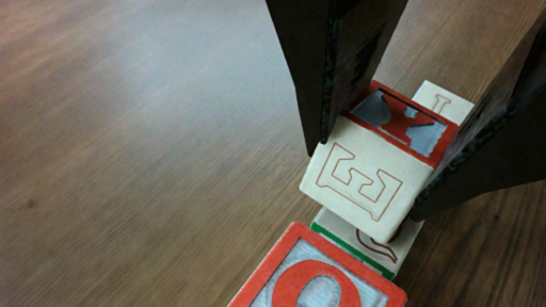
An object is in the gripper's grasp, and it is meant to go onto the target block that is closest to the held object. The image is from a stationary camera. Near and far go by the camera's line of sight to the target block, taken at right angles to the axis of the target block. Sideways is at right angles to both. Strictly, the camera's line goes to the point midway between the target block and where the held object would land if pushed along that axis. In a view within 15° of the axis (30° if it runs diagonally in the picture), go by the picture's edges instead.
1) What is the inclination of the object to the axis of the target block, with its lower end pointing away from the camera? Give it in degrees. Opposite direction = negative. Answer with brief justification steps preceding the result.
If it were straight, the object would be seen about 37° from end-on
It's seen about 53° from end-on
Its back end leans 53 - 37 = 16° away from the camera, so its lower end points toward the camera
Answer: -16
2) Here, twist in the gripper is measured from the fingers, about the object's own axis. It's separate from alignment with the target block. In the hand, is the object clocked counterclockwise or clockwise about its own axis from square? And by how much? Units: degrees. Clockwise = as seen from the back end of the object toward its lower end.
Clockwise, 1 deg
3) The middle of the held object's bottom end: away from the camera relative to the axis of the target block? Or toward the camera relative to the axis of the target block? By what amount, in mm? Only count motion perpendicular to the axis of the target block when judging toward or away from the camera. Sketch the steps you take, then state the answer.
Lower end at [358, 193], target block at [374, 213]
Gap along the axis ≈ 4.7 mm
Pushed straight on, it lands at [354, 200]
Its miss has a component of 1.1 px away from the camera
Scale that way ≈ 2.5 px/mm
Offset = 1.1 / 2.5 = 0.4 mm
Answer: Away, 0.4 mm
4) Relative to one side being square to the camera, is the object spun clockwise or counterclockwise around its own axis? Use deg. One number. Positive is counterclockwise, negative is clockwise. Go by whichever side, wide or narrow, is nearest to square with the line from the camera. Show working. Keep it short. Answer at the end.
Across its lower end, its midline runs from [318, 168] to [400, 219]
Square to the camera, that would run from [316, 170] to [401, 217]
So it's rolled about 5° clockwise
Answer: -5
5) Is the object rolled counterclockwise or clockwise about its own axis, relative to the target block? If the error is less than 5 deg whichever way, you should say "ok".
ok
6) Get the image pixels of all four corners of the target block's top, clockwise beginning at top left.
[355, 160], [432, 205], [396, 275], [311, 221]
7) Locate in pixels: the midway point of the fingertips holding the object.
[371, 169]
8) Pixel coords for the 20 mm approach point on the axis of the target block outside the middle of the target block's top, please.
[395, 178]
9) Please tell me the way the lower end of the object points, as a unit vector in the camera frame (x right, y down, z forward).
[-0.27, 0.75, 0.60]
